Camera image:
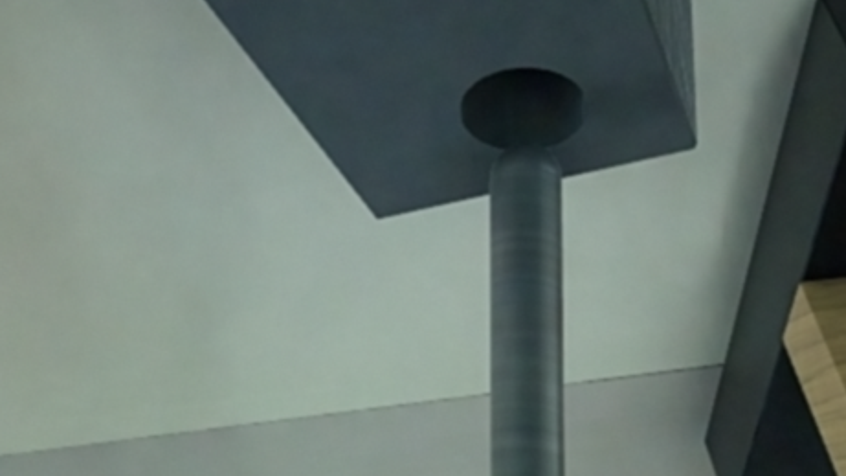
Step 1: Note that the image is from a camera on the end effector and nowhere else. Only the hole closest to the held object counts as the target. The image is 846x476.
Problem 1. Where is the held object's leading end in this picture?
(525, 146)

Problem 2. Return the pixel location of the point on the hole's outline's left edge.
(459, 112)

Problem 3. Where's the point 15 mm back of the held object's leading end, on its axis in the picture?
(526, 319)

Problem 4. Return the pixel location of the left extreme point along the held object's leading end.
(494, 147)

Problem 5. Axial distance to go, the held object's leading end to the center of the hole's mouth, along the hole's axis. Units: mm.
3.2 mm

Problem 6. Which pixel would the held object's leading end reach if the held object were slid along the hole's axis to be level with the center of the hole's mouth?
(525, 113)

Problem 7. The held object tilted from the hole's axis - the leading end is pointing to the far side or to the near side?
Near side

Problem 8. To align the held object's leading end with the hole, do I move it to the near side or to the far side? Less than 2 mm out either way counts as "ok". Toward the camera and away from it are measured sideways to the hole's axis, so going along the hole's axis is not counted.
ok
